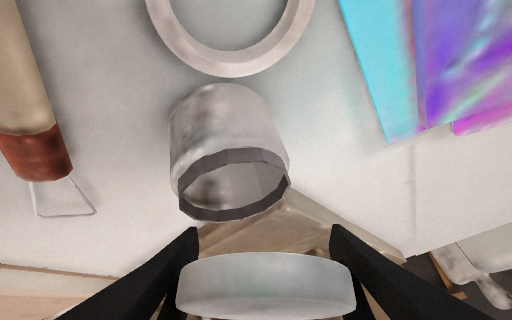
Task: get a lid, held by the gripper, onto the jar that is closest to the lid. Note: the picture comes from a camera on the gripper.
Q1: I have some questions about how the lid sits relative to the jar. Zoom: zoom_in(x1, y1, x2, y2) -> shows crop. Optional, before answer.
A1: zoom_in(110, 30, 400, 320)
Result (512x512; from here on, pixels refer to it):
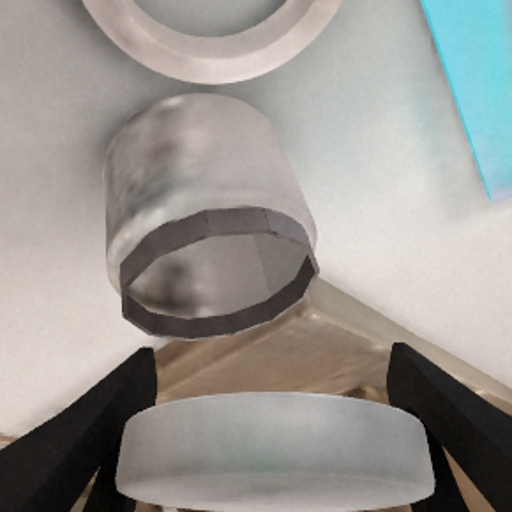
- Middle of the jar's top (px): (223, 293)
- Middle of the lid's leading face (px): (273, 438)
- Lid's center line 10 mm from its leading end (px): (273, 493)
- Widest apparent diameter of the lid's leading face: 299 px
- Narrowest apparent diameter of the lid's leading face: 74 px
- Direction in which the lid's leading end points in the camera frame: [0.01, -0.79, 0.61]
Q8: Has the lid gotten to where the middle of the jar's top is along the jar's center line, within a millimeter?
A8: No
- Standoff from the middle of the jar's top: 39.3 mm
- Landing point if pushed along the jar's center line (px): (235, 281)
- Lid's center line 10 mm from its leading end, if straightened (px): (286, 491)
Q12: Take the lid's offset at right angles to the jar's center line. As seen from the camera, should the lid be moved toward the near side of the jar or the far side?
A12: far
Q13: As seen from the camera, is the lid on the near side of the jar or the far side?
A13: near
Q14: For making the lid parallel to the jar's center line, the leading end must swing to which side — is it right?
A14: No
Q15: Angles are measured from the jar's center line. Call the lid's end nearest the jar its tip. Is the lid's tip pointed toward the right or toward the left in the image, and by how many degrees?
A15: Toward the right, 14°
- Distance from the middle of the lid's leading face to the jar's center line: 6.0 mm
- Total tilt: 14 degrees
